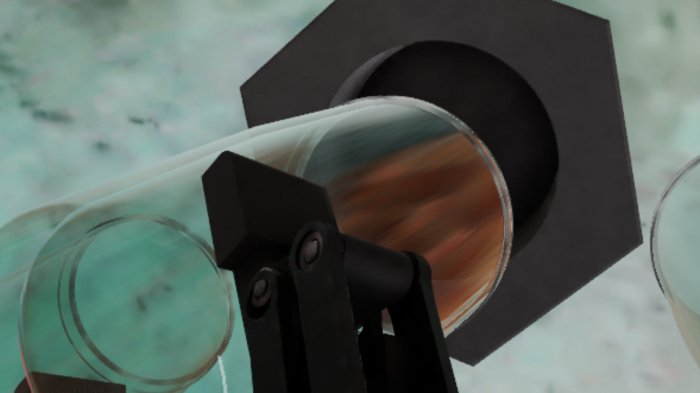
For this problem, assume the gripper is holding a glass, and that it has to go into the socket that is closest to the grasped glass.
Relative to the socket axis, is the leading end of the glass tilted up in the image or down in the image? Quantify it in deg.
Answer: 1° down
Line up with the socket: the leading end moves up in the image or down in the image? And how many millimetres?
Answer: 13 mm up
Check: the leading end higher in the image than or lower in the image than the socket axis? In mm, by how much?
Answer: 13 mm lower
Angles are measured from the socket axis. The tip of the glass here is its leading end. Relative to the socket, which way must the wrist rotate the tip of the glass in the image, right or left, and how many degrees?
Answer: Left, 13 degrees
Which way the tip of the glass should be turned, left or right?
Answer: It should be turned to the left.
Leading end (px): (398, 215)
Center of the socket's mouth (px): (435, 163)
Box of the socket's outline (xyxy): [317, 40, 558, 280]
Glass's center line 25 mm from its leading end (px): (353, 238)
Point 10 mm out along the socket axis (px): (429, 170)
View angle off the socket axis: 14°
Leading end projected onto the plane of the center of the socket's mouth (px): (405, 207)
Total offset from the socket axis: 15 mm
